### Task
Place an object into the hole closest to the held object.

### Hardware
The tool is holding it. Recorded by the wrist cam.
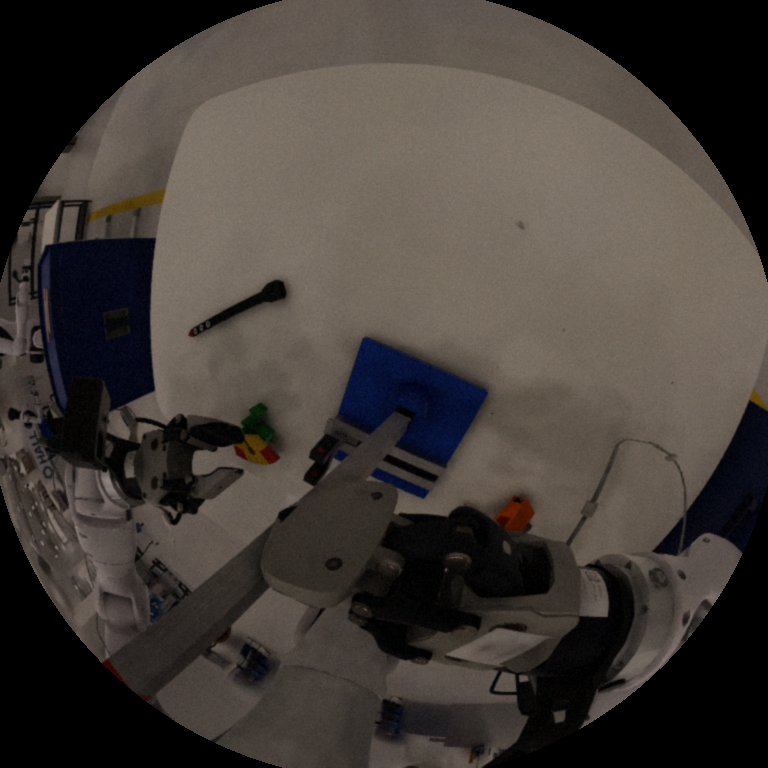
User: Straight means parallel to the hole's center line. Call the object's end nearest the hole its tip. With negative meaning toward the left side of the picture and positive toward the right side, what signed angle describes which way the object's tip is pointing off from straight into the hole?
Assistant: +9°

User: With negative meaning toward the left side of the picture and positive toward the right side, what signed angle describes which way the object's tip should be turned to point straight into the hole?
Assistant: -9°

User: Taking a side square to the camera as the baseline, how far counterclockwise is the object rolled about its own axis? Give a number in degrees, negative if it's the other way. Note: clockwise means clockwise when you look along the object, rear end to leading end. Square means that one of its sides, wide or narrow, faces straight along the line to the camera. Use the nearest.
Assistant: 21

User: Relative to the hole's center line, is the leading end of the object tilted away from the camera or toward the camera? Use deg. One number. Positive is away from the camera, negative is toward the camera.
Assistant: 0

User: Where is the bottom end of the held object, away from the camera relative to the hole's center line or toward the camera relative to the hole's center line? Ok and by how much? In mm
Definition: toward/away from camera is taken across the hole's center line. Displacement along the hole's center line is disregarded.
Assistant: 0 mm
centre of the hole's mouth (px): (402, 416)
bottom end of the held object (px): (400, 421)
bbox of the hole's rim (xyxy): [391, 405, 414, 427]
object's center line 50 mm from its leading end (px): (374, 450)
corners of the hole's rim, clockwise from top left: (397, 405), (414, 413), (407, 427), (391, 420)
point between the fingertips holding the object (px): (279, 524)
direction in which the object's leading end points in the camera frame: [0.39, -0.25, 0.88]
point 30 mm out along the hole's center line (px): (395, 434)
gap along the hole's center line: 10 mm
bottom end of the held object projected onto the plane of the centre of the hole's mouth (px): (402, 416)
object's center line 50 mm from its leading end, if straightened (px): (384, 455)
